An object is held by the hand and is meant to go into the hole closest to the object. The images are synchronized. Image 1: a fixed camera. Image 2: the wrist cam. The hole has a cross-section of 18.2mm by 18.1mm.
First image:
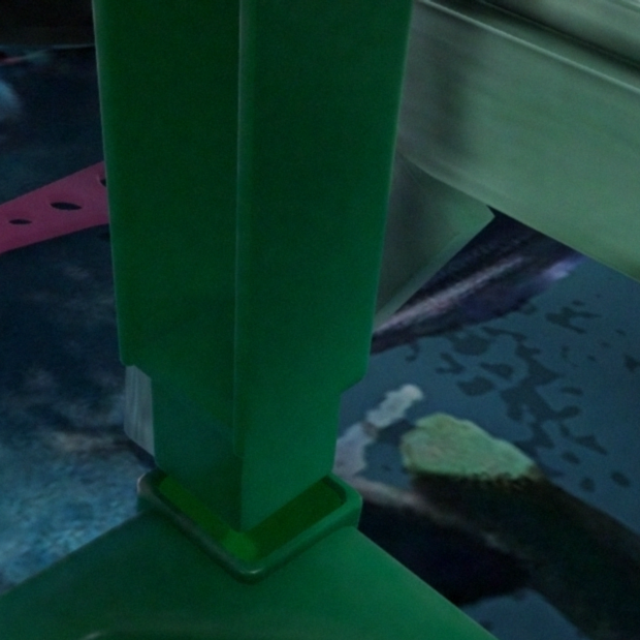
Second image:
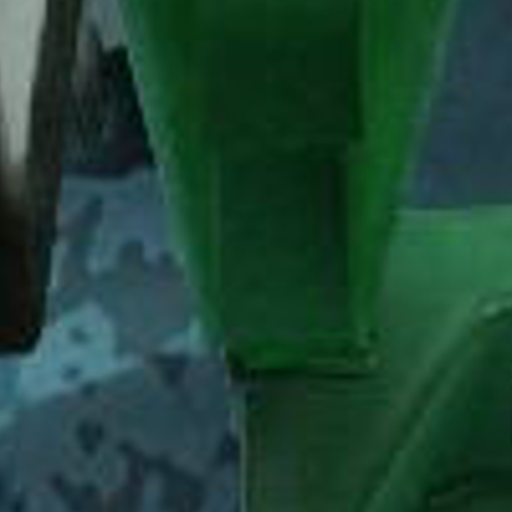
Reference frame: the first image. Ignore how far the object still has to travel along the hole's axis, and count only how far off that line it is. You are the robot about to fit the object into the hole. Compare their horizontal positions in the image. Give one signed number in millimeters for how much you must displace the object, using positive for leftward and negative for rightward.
-1.3 mm
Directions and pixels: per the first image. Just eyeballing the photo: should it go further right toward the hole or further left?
It should go further right.
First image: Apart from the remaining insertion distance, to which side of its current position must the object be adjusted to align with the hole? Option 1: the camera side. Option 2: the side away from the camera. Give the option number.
1
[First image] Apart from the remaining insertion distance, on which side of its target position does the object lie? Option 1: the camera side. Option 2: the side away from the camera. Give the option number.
2
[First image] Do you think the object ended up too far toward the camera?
No
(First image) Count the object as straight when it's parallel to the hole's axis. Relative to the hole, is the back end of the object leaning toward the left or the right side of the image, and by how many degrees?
Toward the left side, 4 degrees
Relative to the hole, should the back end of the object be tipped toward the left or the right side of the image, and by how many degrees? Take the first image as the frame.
Toward the right side, 4 degrees
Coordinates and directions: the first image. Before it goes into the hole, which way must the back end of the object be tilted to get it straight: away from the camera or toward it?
The back end must be tilted 5° away from the camera.
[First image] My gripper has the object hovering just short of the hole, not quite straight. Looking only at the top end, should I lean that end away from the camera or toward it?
Away from the camera.
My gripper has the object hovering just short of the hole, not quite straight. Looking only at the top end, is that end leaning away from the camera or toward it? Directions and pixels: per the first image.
Toward the camera.
